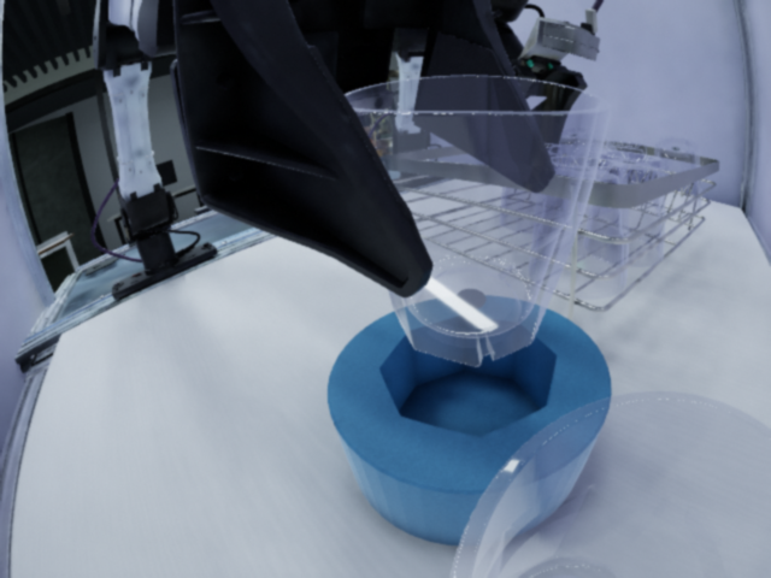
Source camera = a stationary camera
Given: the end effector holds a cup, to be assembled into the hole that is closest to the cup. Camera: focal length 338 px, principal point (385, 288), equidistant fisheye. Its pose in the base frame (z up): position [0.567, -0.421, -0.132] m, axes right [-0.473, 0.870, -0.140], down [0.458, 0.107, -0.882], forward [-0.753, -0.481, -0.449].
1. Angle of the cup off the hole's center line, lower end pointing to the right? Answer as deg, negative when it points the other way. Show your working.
Lower end at (468, 305)
50 mm back along its center line: (472, 201)
If it were straight, that would be at (462, 191)
The difference has a component of 8.3 px to the right
At about 2.73 px/mm, that's 8.3 / 2.73 = 3.0 mm
Its top leans asin(3.0 / 50) = 3° that way, so its lower end points to the left
So: -3
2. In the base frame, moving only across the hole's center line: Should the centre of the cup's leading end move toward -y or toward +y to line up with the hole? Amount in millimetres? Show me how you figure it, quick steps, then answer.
Move to the right ≈ 0.4 mm, along [-0.29, 0.96, 0.00]
Move further from the camera ≈ -16.1 mm, along [-0.96, -0.29, 0.00]
y: 0.4 × 0.96 + -16.1 × -0.29 = 5.1 mm
So: 5.1 mm +y
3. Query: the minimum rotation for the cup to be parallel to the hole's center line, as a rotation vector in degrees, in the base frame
[7, -12, 0]
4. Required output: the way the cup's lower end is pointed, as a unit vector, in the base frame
[-0.20, -0.12, -0.97]
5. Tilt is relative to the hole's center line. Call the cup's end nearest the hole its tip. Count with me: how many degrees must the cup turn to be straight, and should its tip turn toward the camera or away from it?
13 degrees, toward the camera.
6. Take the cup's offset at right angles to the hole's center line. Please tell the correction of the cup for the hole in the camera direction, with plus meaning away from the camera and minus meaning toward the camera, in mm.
-16.1 mm
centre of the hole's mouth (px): (469, 363)
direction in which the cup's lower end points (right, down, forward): [0.12, 0.75, 0.65]
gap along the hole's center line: 19.2 mm
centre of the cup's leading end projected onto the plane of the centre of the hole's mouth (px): (468, 341)
